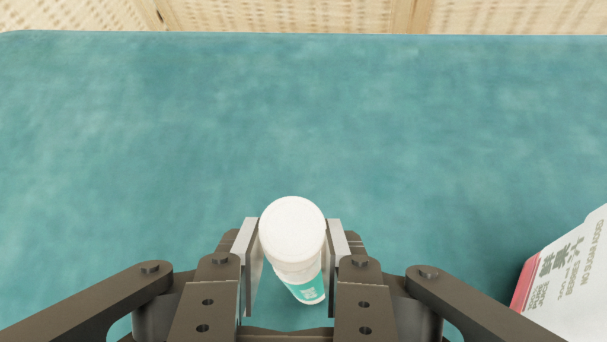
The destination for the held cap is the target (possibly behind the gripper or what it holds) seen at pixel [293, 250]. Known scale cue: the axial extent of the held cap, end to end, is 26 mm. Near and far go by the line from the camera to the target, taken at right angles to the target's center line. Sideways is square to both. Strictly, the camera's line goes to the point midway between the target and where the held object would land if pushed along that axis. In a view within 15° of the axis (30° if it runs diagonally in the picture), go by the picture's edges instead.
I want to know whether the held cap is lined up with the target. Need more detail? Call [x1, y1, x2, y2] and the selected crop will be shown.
[250, 210, 350, 310]
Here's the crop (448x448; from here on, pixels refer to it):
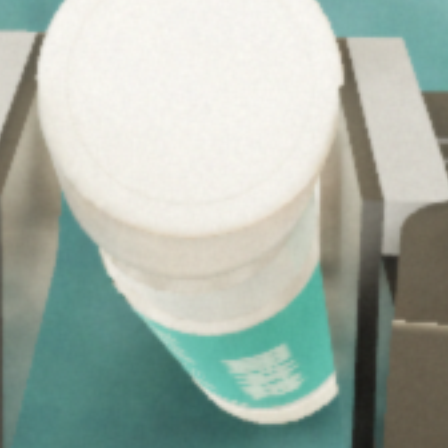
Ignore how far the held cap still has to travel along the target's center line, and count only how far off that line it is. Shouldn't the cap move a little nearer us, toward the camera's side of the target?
Yes
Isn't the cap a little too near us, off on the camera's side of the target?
No
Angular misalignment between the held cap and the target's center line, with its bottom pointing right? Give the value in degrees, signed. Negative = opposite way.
-5
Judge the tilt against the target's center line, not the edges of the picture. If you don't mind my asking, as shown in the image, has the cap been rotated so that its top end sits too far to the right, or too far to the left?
Its top end sits 5° too far to the right.
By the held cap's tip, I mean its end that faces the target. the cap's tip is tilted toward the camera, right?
no
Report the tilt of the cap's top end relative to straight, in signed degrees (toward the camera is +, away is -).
+8°
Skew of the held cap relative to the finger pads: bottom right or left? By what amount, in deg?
left, 1°
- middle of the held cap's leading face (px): [188, 145]
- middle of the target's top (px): [193, 179]
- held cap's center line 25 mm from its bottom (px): [190, 82]
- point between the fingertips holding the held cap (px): [190, 166]
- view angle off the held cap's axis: 12°
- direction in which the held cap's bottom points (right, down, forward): [-0.03, 0.38, 0.93]
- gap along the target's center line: 5.0 mm
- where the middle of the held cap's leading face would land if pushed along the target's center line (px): [195, 160]
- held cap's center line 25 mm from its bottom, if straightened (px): [145, 60]
